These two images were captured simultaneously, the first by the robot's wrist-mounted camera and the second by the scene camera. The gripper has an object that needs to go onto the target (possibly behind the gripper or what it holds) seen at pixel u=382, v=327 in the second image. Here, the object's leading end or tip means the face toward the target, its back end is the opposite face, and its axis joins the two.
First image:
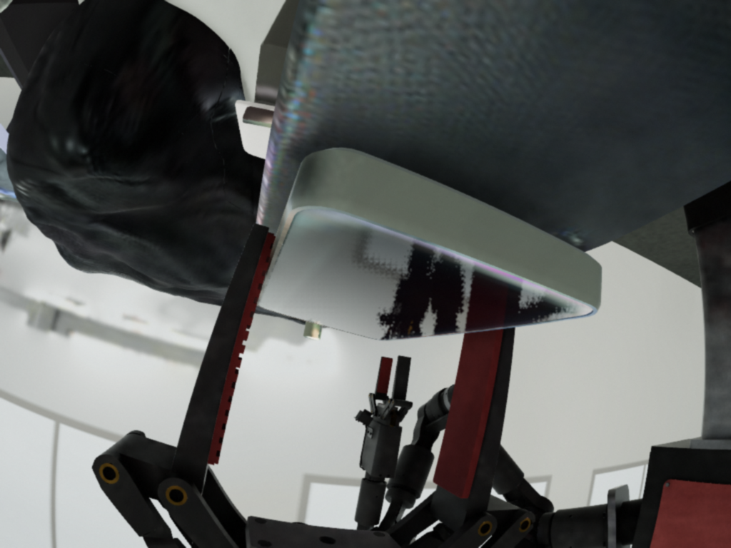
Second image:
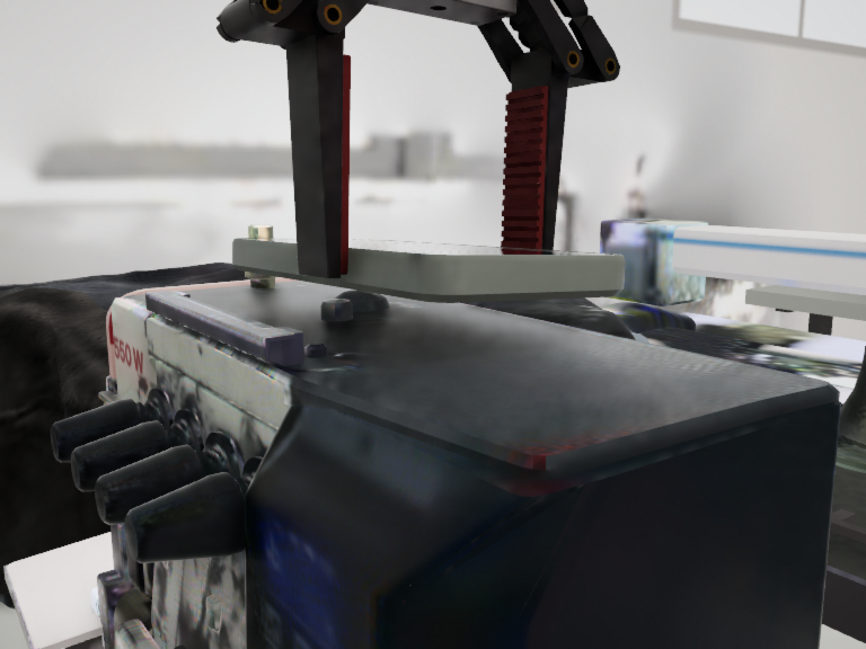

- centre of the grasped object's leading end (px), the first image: (371, 277)
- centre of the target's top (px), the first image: (406, 243)
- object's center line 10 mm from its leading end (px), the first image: (365, 301)
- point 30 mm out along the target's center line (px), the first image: (397, 315)
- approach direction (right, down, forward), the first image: [0.15, -0.95, 0.29]
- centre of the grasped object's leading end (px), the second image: (402, 281)
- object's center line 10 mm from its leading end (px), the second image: (402, 255)
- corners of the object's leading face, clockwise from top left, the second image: (228, 269), (383, 267), (631, 296), (435, 304)
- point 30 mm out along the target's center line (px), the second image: (380, 248)
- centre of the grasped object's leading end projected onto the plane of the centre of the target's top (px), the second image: (402, 322)
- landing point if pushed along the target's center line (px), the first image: (377, 239)
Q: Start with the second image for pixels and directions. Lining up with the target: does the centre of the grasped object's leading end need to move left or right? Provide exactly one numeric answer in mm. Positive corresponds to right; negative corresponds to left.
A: -7.8
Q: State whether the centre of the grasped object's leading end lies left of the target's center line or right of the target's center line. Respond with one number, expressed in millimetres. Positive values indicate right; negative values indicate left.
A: 7.8
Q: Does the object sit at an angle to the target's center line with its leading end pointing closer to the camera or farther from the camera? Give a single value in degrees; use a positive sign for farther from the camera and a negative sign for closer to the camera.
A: -4
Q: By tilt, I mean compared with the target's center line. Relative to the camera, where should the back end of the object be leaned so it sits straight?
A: Toward the camera
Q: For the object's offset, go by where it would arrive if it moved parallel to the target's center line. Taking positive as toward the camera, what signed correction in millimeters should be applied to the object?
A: +9.3 mm
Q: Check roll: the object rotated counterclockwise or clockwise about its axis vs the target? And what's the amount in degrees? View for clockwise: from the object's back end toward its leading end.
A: 1 deg clockwise
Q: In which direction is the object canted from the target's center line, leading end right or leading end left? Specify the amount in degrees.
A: 2 deg left
